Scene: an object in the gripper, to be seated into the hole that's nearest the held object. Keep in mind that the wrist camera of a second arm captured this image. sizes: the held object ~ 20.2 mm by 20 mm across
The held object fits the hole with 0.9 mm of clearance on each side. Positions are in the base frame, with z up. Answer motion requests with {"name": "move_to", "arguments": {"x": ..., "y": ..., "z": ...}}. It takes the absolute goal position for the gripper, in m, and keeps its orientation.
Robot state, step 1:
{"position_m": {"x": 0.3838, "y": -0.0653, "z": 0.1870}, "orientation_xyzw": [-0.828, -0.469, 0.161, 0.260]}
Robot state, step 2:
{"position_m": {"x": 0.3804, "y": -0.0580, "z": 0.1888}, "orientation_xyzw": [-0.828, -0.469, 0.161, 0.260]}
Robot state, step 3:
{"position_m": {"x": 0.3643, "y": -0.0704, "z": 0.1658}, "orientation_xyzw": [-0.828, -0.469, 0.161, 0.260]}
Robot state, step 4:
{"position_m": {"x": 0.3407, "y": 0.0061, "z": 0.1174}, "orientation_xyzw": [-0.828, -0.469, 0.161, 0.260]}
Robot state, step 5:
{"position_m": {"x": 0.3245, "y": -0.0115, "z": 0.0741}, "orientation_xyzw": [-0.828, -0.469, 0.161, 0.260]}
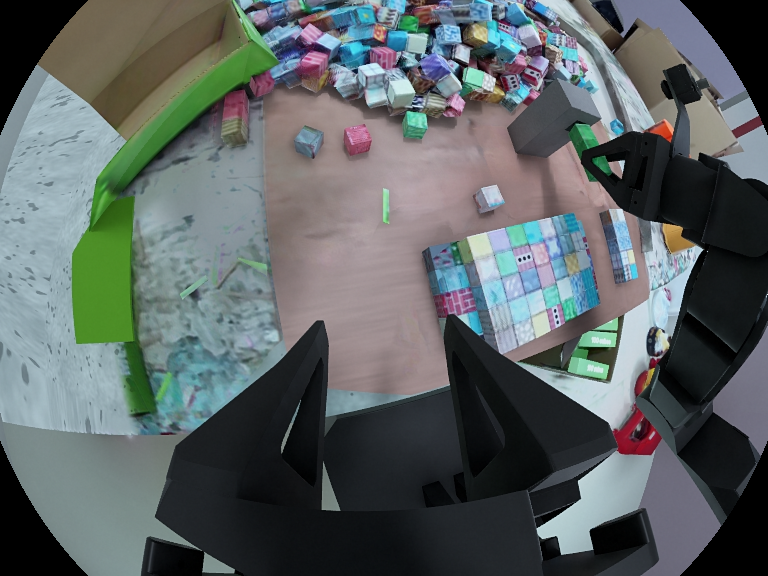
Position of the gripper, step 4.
{"x": 0.3407, "y": 0.0061, "z": 0.1174}
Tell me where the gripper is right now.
{"x": 0.3245, "y": -0.0115, "z": 0.0741}
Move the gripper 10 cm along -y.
{"name": "move_to", "arguments": {"x": 0.3245, "y": -0.1115, "z": 0.0741}}
